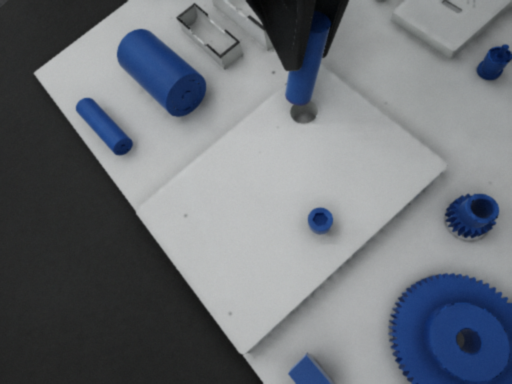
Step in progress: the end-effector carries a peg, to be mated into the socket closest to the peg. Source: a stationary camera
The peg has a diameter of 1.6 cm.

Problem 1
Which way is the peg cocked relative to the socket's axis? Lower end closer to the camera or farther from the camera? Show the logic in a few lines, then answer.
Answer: Lower end at (298, 95)
30 mm back along its center line: (306, 54)
If it were straight, that would be at (295, 61)
The difference has a component of 6.8 px farther from the camera
At about 1.58 px/mm, that's 6.8 / 1.58 = 4.3 mm
Its back end leans asin(4.3 / 30) = 8° that way, so its lower end points closer to the camera
Answer: Closer
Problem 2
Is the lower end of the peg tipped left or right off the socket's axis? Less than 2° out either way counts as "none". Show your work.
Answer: Lower end at (298, 95)
30 mm back along its center line: (306, 54)
If it were straight, that would be at (295, 61)
The difference has a component of 12.1 px right
At about 1.96 px/mm, that's 12.1 / 1.96 = 6.2 mm
Its back end leans asin(6.2 / 30) = 12° that way, so its lower end points left
Answer: Left
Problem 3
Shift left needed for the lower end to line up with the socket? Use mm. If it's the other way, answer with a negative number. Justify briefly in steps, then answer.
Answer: Lower end at (298, 95), socket at (303, 111)
Gap along the axis ≈ 11.9 mm
Pushed straight in, it lands at (299, 106)
Its miss has a component of 4.3 px left
Scale that way ≈ 1.63 px/mm
Offset = 4.3 / 1.63 = 2.6 mm
Answer: -2.6
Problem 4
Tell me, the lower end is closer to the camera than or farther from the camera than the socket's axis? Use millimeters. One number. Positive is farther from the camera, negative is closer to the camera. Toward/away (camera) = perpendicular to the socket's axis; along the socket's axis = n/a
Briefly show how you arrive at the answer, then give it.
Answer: Lower end at (298, 95), socket at (303, 111)
Gap along the axis ≈ 11.9 mm
Pushed straight in, it lands at (299, 106)
Its miss has a component of 5.1 px farther from the camera
Scale that way ≈ 1.39 px/mm
Offset = 5.1 / 1.39 = 3.7 mm
Answer: 3.7
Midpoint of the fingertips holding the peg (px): (307, 63)
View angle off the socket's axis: 32°
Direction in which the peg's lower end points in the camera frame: [-0.04, 0.47, 0.88]
